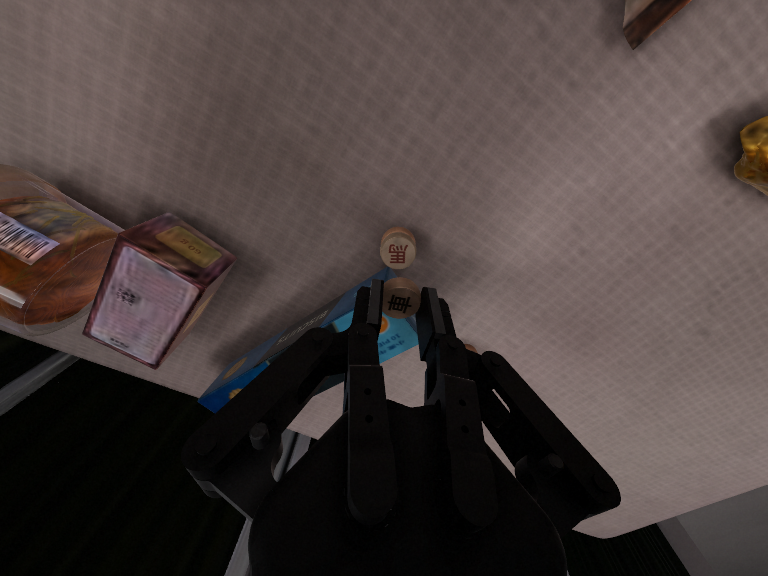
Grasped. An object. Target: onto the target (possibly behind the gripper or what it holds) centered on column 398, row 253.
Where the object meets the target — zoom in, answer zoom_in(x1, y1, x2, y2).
zoom_in(320, 190, 460, 330)
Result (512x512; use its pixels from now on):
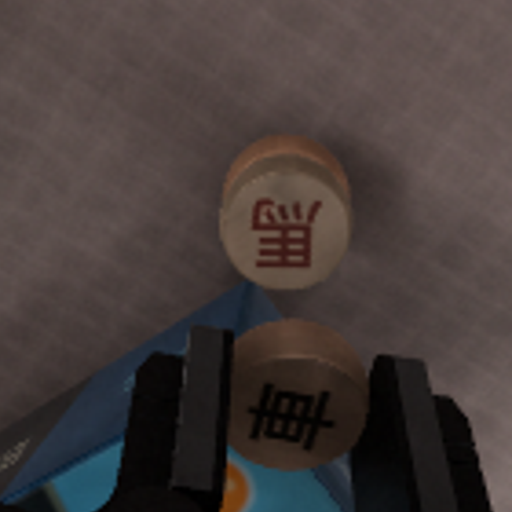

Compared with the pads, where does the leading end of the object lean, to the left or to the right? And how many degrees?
0°

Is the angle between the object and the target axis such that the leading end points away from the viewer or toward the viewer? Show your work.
If it were straight, the object would be seen about 31° from end-on
It's seen about 38° from end-on
Its back end leans 38 - 31 = 7° away from the viewer, so its leading end points toward the viewer
=> toward

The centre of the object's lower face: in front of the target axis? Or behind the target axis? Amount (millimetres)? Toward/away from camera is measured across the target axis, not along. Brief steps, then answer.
Leading end at (290, 376), target at (286, 233)
Gap along the axis ≈ 30.1 mm
Pushed straight on, it lands at (287, 295)
Its miss has a component of 61.8 px away from the viewer
Scale that way ≈ 4.79 px/mm
Offset = 61.8 / 4.79 = 12.9 mm
=> behind, 12.9 mm

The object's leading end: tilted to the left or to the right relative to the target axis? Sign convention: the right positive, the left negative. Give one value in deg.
0

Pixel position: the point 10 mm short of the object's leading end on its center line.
(291, 415)

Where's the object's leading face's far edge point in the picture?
(292, 432)

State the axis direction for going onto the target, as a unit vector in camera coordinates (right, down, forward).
[0.03, -0.50, 0.86]

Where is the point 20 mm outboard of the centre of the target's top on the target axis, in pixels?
(288, 280)

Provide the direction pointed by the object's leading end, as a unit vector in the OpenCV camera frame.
[0.03, -0.60, 0.80]

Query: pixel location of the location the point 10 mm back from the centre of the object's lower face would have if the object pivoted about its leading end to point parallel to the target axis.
(291, 409)

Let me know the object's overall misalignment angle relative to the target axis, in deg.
7°
